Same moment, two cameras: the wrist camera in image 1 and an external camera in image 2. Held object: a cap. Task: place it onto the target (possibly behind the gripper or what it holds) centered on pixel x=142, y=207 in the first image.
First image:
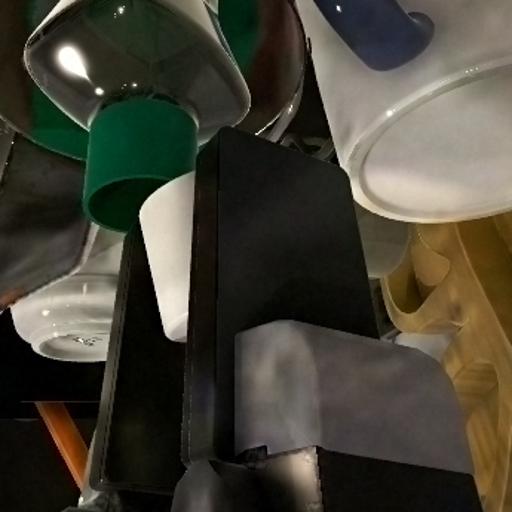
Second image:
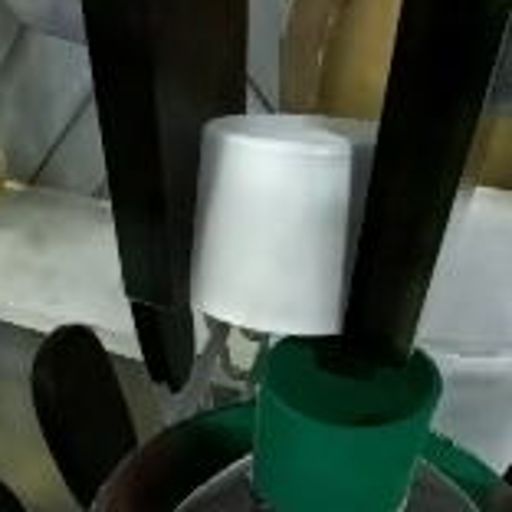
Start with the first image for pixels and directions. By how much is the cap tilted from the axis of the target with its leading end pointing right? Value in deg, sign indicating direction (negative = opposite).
-11.9

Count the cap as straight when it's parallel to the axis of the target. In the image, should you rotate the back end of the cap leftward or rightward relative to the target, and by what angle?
Leftward, 11.9°

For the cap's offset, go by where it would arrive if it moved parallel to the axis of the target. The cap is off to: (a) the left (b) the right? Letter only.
b

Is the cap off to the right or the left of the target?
It's off to the right.
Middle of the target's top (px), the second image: x=348, y=373
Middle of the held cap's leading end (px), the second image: x=284, y=299
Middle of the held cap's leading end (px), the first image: x=211, y=199
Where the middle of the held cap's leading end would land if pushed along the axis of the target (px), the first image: x=210, y=184
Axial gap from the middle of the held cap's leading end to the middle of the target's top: 3 mm

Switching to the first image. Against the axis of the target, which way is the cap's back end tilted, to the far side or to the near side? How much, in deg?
Far side, 4.6°

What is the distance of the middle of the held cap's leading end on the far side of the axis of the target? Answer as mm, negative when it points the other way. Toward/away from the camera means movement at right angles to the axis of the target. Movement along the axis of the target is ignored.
-7
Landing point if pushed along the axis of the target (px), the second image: x=281, y=319
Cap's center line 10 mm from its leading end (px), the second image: x=298, y=210
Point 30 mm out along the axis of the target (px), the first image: x=138, y=408
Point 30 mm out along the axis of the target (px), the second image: x=417, y=61
